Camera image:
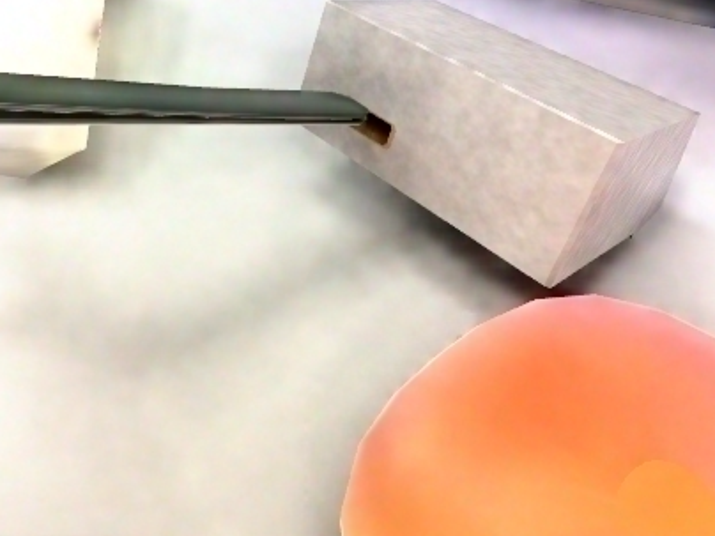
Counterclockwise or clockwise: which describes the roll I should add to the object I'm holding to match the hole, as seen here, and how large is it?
Clockwise, 4°.
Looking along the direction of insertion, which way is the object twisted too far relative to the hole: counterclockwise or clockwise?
counterclockwise
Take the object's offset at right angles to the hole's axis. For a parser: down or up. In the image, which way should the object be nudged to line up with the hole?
down
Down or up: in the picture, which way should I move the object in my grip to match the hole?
down
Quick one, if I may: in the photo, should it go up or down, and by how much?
Down, 2.1 mm
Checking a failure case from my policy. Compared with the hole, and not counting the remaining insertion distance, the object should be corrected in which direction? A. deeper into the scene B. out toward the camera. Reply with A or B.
A
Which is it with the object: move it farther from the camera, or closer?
Move it farther from the camera, 1.7 mm.
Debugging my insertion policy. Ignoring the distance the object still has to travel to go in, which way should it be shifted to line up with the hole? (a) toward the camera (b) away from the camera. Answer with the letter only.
b
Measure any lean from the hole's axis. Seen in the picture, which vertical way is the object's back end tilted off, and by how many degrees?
Up, 10°
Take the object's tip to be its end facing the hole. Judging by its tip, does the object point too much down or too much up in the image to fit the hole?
down
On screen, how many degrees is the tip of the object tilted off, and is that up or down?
10°, down
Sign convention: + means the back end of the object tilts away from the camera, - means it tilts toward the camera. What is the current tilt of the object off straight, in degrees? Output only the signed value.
+12
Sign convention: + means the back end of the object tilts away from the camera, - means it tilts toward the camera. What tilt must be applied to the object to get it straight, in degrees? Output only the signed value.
-12
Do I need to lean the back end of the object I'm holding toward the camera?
Yes.
